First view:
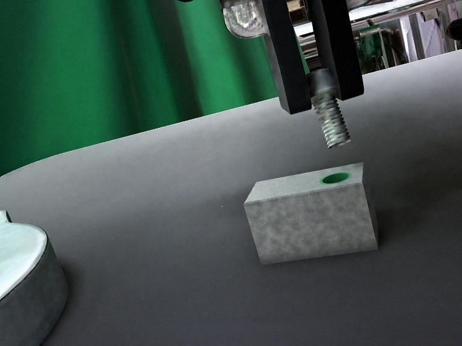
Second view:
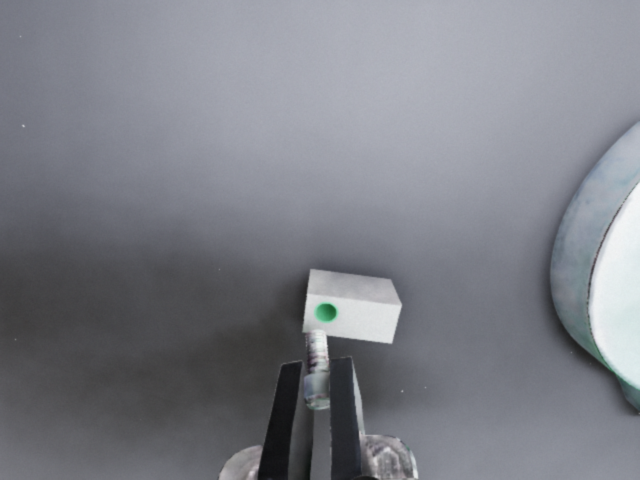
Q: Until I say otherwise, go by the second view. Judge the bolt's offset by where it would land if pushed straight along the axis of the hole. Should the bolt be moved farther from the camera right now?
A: No
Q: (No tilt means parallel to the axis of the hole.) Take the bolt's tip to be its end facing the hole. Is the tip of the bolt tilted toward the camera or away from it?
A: toward
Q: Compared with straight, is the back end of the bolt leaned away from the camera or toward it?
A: Away from the camera
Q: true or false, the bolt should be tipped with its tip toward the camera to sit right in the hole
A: false
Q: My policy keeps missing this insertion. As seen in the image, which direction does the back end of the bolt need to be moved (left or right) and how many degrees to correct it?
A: Left, 7 degrees
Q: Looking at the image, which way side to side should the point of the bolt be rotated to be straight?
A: Right
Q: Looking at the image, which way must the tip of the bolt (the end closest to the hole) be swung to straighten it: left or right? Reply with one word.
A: right
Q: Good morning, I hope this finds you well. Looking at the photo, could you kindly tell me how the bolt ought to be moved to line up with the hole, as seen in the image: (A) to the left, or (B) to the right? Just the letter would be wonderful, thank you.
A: B
